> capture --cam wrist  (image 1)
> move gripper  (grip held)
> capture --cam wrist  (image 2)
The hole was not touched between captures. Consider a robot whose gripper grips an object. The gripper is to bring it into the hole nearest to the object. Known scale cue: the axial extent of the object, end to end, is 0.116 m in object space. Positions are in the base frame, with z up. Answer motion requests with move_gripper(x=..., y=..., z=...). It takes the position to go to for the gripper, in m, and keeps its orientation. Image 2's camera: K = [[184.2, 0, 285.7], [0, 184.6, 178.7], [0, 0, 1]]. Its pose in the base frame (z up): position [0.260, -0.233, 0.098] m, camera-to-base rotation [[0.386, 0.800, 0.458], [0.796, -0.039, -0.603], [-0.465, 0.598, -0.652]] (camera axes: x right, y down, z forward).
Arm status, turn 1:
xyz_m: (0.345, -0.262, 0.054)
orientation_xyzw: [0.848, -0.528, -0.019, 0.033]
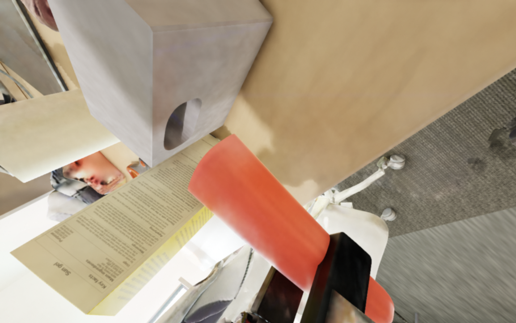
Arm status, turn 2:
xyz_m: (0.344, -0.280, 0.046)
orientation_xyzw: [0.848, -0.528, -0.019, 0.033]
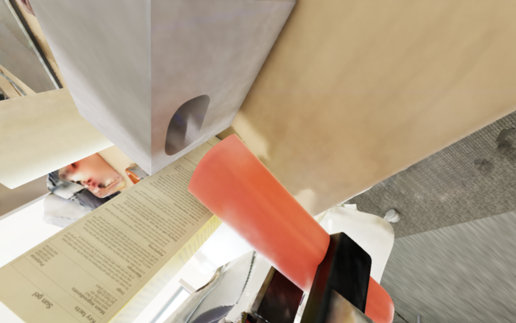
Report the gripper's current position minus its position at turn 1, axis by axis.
(-0.001, -0.018, -0.008)
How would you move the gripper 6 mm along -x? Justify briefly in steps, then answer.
Now at (0.344, -0.280, 0.046)
Move by (-0.006, 0.000, 0.000)
x: 0.344 - 0.006 = 0.338
y: -0.280 + 0.000 = -0.280
z: 0.046 + 0.000 = 0.046
Final answer: move_gripper(x=0.338, y=-0.280, z=0.046)
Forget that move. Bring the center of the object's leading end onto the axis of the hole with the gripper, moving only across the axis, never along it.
move_gripper(x=0.346, y=-0.285, z=0.037)
